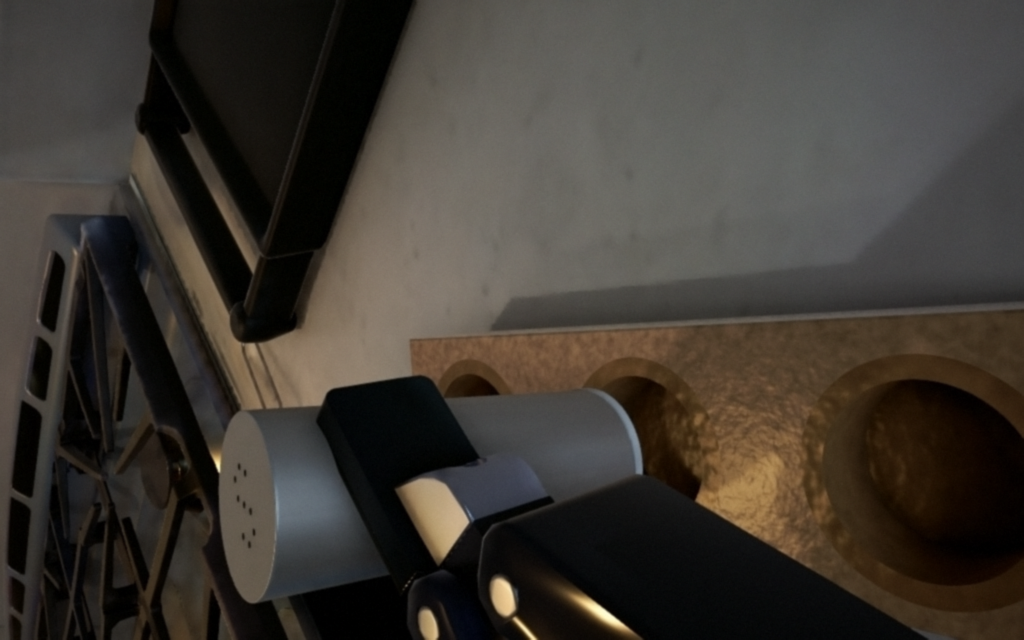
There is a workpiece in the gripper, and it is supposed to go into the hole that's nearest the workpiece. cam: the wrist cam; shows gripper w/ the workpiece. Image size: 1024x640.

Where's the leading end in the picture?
(592, 458)

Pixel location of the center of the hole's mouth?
(638, 450)

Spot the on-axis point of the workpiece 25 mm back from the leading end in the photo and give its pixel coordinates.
(505, 470)

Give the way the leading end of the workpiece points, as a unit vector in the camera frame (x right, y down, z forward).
[0.80, 0.01, 0.60]

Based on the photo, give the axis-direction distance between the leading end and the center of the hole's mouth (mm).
22

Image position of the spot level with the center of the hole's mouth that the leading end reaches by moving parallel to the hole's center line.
(650, 441)

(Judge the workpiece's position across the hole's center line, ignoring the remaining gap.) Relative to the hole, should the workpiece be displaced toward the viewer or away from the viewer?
Away from the viewer

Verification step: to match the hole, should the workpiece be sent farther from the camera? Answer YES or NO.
YES

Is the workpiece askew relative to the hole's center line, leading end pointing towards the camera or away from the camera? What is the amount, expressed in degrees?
3° towards

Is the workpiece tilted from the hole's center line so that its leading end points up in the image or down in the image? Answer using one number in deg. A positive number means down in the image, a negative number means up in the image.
+6

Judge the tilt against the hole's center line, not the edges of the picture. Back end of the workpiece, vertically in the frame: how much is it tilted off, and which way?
6°, up
